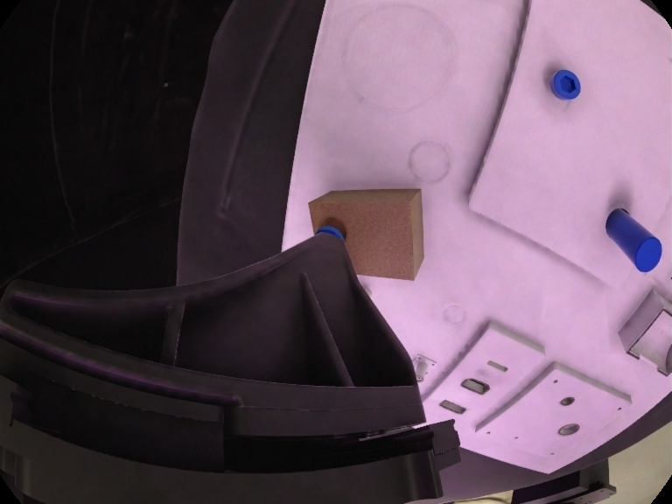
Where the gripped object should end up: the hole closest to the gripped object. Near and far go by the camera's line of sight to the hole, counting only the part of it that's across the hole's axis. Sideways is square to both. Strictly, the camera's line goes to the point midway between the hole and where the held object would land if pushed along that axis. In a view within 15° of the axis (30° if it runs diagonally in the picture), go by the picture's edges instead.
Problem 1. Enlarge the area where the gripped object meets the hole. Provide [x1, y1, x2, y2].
[280, 180, 380, 280]
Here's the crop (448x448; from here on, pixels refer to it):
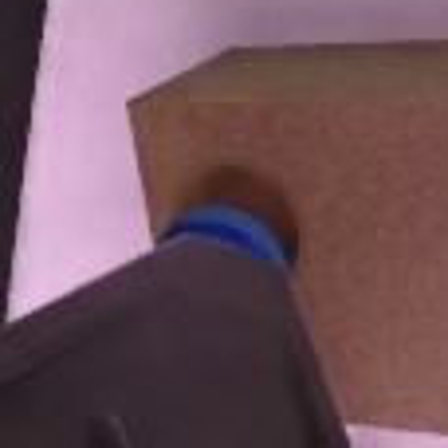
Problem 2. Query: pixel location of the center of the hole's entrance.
(237, 229)
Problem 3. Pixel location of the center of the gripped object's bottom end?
(223, 261)
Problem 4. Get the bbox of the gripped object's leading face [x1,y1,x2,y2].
[161, 203, 287, 316]
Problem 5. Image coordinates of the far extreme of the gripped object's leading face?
(182, 294)
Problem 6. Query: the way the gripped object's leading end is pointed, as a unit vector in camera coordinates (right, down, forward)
[0.27, -0.56, 0.79]
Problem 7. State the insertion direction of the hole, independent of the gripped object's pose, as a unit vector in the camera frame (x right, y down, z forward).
[0.46, -0.42, 0.78]
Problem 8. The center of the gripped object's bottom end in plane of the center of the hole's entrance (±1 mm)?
no
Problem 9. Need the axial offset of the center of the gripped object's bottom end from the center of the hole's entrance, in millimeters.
15.5
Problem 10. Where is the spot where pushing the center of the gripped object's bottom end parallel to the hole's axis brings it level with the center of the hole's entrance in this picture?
(284, 212)
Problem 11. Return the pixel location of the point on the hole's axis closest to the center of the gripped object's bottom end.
(174, 278)
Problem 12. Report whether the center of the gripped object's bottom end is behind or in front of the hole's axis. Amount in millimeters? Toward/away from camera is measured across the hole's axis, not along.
7.1 mm in front
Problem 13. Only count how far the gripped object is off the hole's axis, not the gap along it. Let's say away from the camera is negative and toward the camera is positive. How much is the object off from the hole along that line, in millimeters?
+7.1 mm
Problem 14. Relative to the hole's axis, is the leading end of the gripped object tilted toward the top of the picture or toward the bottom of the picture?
up
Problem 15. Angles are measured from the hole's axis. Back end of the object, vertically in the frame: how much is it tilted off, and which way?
12.8°, down
